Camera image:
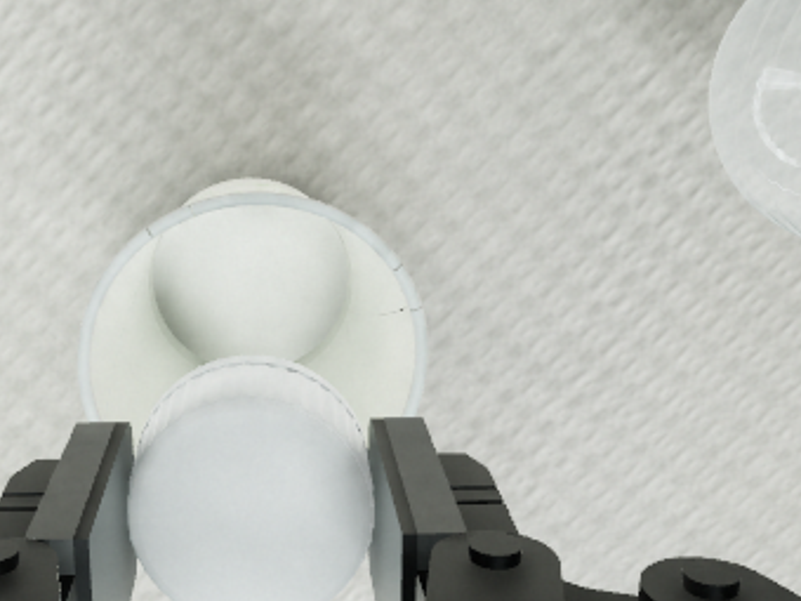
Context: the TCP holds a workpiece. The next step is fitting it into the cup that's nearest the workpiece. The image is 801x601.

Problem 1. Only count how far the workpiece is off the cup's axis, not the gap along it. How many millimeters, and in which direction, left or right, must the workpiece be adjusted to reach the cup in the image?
1.2 mm, right
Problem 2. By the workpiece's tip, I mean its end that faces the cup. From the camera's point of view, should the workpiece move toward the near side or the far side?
Toward the far side.
